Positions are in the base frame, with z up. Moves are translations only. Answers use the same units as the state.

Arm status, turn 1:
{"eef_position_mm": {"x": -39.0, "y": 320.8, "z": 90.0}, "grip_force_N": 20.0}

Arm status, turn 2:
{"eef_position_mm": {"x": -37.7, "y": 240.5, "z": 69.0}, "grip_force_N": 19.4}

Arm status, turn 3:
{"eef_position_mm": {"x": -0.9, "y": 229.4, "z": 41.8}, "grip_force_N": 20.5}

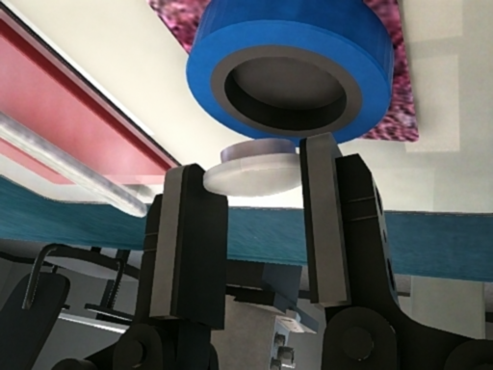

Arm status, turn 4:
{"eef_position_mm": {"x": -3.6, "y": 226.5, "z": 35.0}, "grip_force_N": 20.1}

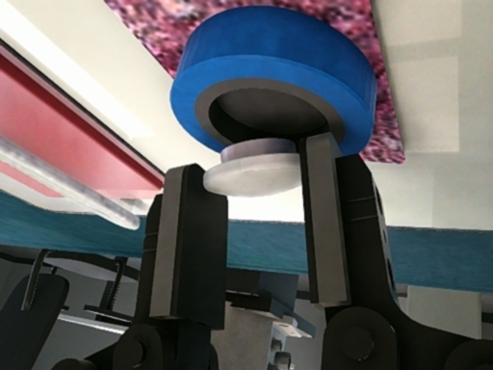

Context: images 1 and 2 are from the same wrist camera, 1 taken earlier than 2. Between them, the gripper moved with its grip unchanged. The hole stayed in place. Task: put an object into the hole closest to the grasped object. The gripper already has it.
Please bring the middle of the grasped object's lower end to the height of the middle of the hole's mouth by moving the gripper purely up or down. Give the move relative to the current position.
{"x": 0.0, "y": 0.0, "z": -4.6}
